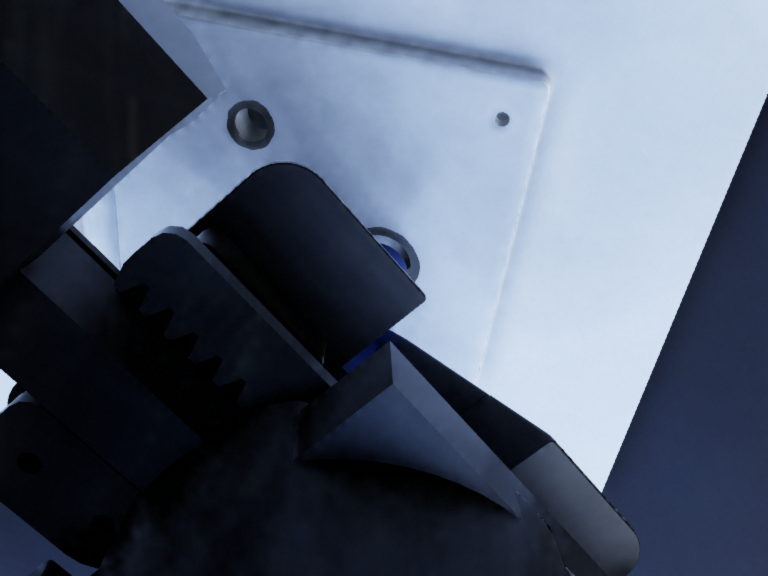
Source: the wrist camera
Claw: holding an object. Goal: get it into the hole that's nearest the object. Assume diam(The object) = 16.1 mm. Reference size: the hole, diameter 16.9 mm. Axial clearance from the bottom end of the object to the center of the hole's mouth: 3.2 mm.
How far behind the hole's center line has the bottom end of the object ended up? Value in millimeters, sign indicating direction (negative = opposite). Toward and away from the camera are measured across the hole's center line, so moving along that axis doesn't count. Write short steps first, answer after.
Leading end at (378, 268), hole at (379, 263)
Gap along the axis ≈ 3.2 mm
Pushed straight in, it lands at (380, 262)
Its miss has a component of 1.7 px toward the viewer
Scale that way ≈ 3.15 px/mm
Offset = 1.7 / 3.15 = 0.5 mm
Final answer: -0.5
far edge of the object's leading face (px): (369, 290)
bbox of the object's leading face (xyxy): [349, 241, 407, 293]
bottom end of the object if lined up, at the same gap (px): (376, 269)
